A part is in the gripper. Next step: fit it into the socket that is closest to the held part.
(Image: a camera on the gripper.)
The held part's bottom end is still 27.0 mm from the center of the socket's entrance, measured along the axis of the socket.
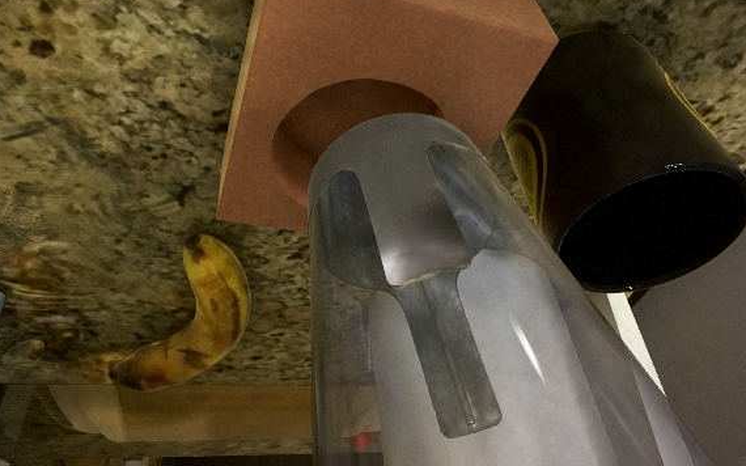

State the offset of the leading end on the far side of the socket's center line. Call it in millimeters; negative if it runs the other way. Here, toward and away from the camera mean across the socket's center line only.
-7
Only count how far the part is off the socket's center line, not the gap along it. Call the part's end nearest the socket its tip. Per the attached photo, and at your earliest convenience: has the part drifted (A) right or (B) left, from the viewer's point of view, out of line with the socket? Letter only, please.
A
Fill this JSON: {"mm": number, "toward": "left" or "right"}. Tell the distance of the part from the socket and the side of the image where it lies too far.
{"mm": 11, "toward": "right"}
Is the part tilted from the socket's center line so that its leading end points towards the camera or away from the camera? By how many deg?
away, 6°
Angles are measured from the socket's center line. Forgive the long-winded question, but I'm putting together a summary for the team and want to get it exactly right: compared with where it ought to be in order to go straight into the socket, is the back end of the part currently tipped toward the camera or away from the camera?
Toward
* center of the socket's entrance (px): (363, 157)
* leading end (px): (394, 186)
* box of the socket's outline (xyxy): [270, 78, 453, 219]
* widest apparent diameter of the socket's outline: 184 px
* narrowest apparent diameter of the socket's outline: 139 px
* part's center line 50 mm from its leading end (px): (426, 279)
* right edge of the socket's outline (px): (455, 143)
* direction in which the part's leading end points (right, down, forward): [-0.18, -0.63, 0.75]
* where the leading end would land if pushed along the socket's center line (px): (386, 141)
